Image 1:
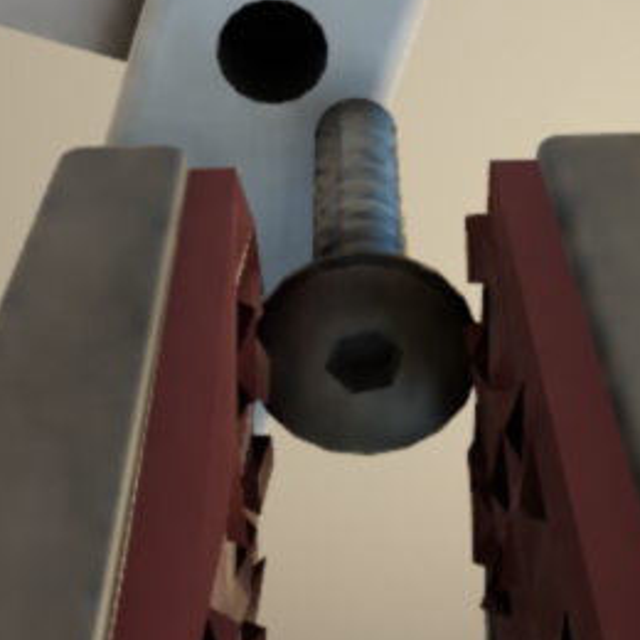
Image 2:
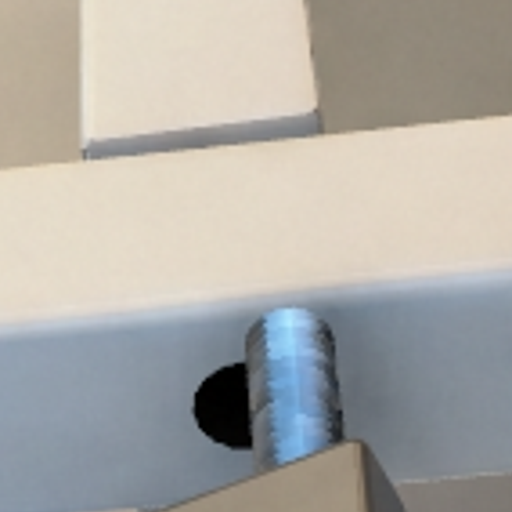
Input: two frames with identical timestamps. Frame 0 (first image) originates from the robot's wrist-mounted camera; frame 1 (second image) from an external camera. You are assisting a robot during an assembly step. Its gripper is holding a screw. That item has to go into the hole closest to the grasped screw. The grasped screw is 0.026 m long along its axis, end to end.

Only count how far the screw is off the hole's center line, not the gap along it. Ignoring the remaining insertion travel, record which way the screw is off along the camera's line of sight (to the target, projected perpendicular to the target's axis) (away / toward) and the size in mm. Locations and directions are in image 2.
Toward, 6 mm

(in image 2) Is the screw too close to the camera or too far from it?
Too close

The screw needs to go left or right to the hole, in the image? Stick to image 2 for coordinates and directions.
Left

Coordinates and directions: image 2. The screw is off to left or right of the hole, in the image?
Right
